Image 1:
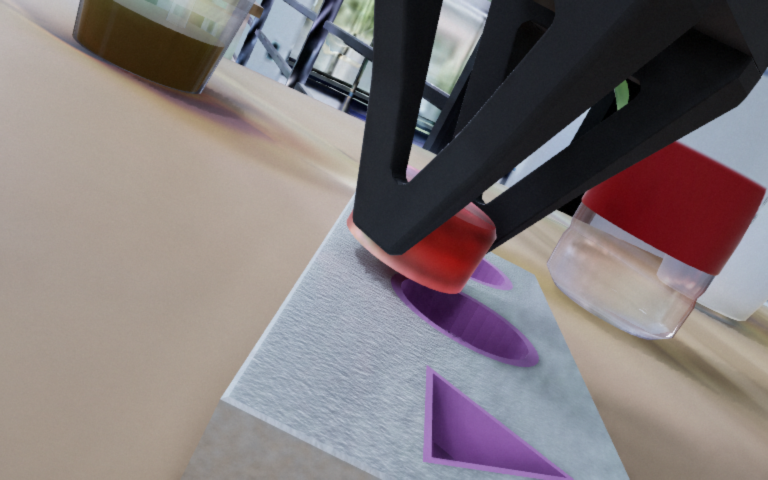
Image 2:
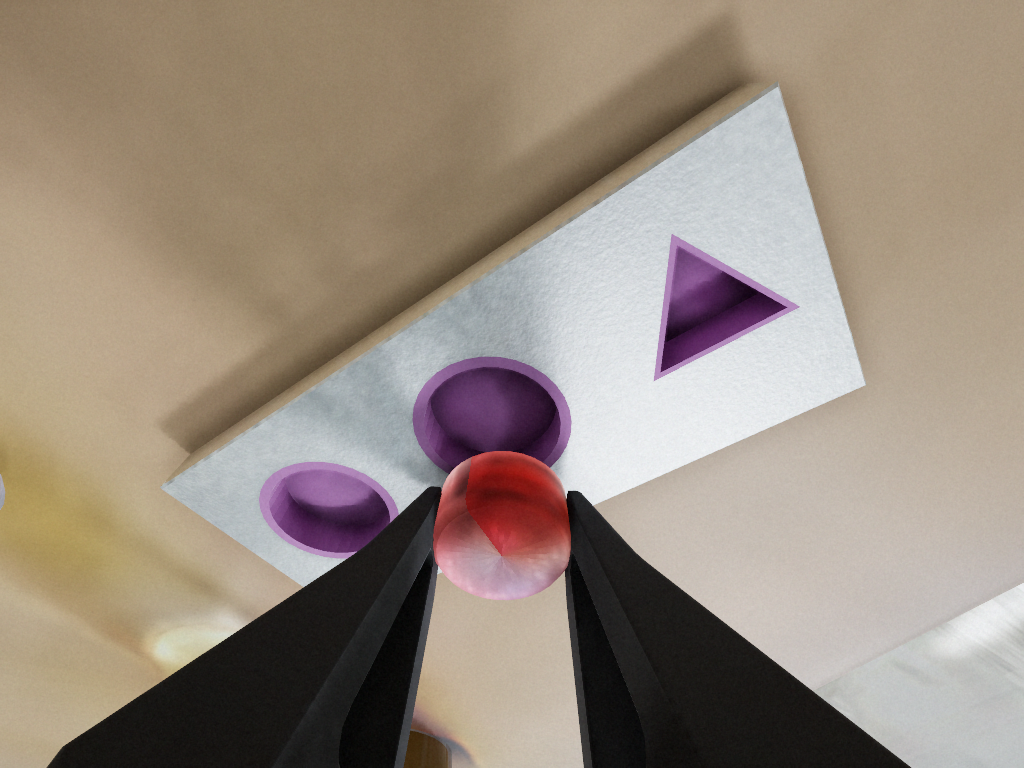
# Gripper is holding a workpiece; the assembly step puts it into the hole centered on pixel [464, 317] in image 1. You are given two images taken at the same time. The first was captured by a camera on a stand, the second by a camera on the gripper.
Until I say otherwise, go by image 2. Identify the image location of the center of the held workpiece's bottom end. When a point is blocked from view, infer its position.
(503,502)
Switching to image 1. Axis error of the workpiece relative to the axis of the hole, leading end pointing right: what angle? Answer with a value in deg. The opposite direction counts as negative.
-4
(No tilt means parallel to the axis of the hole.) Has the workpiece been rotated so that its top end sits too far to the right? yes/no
yes
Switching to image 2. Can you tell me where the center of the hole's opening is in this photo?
(492,427)
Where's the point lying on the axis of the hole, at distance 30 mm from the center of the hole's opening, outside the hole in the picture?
(486,524)
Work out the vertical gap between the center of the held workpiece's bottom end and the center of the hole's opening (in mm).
4.8 mm
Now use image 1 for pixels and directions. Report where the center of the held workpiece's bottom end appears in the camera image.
(405,253)
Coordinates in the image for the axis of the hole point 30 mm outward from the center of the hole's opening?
(529,205)
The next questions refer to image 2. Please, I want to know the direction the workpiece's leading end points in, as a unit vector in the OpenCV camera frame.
[0.00, -0.46, 0.89]
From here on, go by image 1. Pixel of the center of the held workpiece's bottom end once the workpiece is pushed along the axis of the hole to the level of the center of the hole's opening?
(396,269)
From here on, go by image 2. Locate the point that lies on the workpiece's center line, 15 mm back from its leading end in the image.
(502,548)
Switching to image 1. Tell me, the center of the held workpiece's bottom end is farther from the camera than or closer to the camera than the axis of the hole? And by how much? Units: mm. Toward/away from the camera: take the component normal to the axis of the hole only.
Farther, 6.4 mm
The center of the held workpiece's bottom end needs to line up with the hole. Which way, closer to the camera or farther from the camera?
Closer
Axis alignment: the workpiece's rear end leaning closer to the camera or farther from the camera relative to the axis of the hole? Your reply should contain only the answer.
Closer
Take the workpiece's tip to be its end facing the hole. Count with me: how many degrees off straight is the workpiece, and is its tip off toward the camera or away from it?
2 degrees, away from the camera.
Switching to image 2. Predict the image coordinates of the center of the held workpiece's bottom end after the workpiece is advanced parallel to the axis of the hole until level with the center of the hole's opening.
(504,489)
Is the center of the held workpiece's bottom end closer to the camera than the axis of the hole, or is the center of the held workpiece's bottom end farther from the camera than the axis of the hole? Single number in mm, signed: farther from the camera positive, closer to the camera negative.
20.5
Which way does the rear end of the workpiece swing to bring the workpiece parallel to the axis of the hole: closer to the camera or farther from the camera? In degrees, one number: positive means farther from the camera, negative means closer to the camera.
4
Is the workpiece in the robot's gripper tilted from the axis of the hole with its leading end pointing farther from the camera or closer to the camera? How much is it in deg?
Farther, 4 deg
